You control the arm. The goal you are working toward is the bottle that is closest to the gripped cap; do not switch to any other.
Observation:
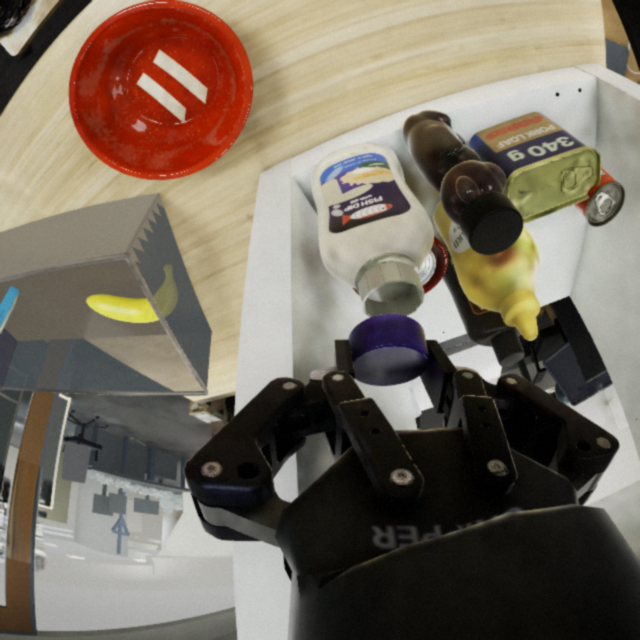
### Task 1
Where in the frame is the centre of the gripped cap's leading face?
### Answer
(385, 338)
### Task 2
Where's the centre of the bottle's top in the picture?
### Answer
(393, 302)
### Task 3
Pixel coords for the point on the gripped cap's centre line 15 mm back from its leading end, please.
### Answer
(388, 363)
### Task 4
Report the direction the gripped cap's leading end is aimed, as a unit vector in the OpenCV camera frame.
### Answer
[0.02, -0.79, 0.62]
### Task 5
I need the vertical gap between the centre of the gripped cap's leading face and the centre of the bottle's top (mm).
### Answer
22.5 mm
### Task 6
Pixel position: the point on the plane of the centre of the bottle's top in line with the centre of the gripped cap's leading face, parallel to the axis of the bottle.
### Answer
(378, 304)
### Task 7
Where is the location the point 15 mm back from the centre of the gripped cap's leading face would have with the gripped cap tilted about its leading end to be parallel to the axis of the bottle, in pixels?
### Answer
(391, 363)
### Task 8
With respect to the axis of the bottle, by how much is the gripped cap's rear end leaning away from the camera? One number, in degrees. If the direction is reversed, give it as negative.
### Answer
-4
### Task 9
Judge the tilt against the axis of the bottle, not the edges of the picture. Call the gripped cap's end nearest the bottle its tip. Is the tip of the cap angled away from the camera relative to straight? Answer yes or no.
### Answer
yes
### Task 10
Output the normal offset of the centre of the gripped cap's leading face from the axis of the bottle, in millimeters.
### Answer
8.8 mm
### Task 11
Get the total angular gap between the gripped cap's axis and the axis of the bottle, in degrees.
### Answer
6°
